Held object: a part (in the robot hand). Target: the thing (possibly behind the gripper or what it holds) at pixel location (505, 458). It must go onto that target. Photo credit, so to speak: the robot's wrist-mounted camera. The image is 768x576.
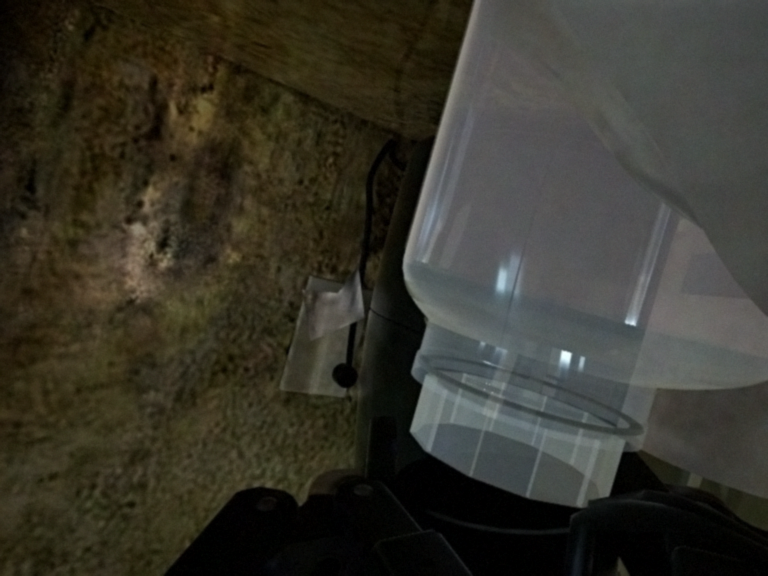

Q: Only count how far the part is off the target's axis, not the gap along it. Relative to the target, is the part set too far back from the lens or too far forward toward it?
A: Too far back from the lens, 2.7 mm.
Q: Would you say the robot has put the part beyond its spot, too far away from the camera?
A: Yes
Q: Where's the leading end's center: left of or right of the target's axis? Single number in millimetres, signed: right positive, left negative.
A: 1.0
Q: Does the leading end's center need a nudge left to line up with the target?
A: yes
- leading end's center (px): [501, 485]
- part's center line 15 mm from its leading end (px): [500, 544]
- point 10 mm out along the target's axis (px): [494, 496]
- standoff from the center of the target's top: 7.5 mm
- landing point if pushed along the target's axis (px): [510, 457]
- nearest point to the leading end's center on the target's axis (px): [497, 487]
